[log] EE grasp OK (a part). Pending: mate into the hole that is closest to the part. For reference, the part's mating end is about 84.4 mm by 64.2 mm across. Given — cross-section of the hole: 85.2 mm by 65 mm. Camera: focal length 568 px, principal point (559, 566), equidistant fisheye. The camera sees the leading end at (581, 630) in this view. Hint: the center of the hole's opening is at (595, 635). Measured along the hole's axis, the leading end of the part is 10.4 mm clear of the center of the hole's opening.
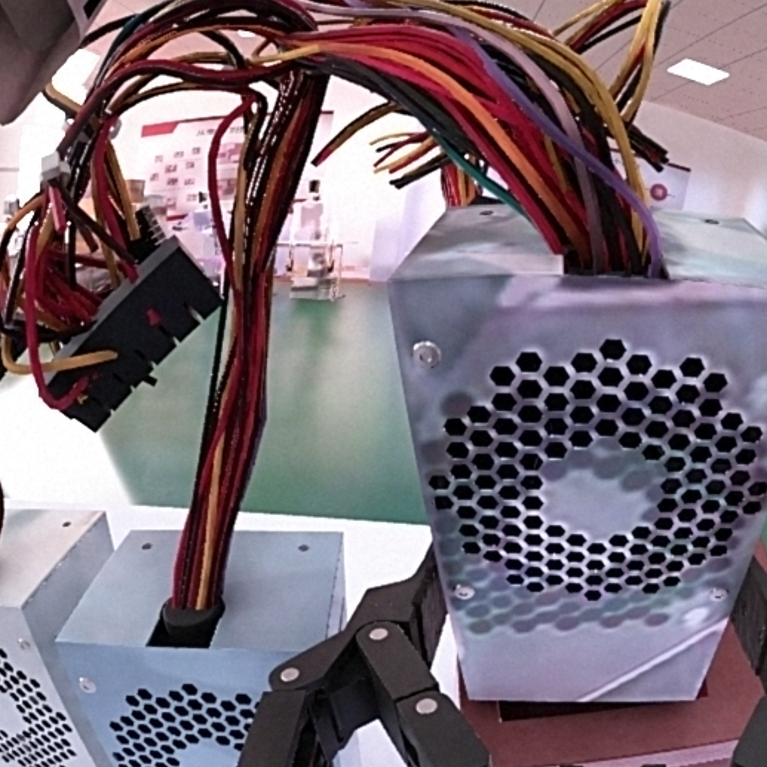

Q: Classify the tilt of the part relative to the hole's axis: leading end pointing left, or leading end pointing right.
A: Right
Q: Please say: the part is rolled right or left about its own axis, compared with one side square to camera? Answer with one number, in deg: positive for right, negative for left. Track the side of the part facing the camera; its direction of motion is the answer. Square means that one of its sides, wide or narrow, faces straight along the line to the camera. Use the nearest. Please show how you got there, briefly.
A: Across its leading end, its midline runs from (476, 629) to (684, 630)
Square to the camera, that would run from (477, 622) to (684, 637)
So it's rolled about 4° right
Answer: 4
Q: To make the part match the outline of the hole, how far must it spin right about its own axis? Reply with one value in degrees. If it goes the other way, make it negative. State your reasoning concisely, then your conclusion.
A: Across its leading end, its midline runs from (476, 629) to (684, 630)
Matched to the hole, that would run from (476, 639) to (681, 620)
So it's rolled about 7° left
Answer: 7
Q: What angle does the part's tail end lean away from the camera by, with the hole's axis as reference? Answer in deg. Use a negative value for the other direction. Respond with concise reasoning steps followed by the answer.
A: If it were straight, the part would be seen about 25° from end-on
It's seen about 35° from end-on
Its tail end leans 35 - 25 = 10° away from the camera, so its leading end points toward the camera
Answer: 10
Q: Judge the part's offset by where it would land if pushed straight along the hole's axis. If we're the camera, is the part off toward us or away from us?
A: toward us
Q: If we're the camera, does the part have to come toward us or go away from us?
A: away from us
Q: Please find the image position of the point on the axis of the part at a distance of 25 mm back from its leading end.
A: (584, 590)
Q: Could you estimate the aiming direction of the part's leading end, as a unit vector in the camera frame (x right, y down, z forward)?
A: [-0.01, 0.67, 0.75]
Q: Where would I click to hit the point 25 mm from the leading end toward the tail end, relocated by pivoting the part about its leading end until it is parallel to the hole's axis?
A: (584, 600)
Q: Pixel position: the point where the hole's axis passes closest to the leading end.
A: (596, 625)
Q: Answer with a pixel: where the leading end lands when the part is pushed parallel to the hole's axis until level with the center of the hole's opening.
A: (579, 641)
